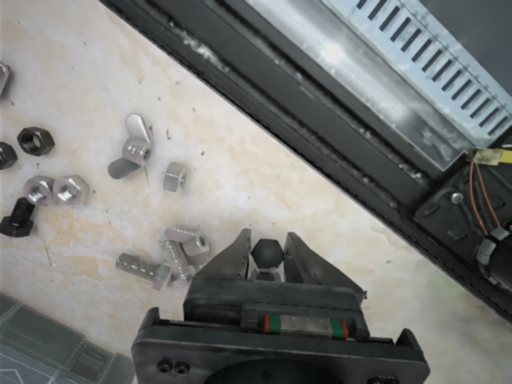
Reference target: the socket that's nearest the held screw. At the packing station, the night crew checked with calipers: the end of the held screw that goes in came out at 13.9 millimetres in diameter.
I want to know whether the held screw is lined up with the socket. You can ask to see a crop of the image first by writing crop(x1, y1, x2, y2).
crop(210, 210, 310, 310)
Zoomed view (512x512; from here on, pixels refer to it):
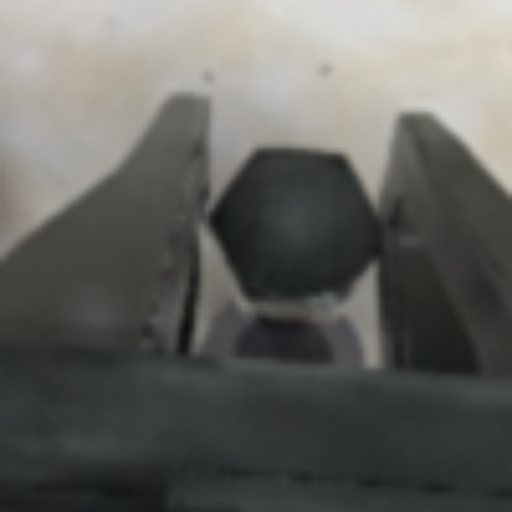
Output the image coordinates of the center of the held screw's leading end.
[286, 288]
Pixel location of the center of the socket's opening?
[283, 360]
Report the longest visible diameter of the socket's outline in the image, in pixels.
103
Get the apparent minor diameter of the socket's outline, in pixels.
95
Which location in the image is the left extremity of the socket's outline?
[233, 348]
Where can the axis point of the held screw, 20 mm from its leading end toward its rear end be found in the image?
[293, 253]
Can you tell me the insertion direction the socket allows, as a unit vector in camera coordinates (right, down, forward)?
[-0.07, 0.69, 0.72]
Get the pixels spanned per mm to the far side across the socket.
5.5
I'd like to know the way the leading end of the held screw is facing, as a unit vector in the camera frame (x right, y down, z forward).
[-0.02, 0.50, 0.87]
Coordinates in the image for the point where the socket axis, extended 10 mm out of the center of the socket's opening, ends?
[289, 332]
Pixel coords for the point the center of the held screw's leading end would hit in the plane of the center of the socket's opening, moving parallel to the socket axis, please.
[270, 370]
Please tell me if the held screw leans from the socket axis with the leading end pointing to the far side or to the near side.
far side
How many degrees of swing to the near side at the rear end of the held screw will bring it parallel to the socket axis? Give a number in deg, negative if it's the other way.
-14
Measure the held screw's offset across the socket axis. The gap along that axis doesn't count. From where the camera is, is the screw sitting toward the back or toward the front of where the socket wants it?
front
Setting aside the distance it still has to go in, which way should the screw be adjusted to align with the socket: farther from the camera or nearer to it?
Farther
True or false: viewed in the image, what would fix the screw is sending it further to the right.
True
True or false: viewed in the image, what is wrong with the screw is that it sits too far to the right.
False
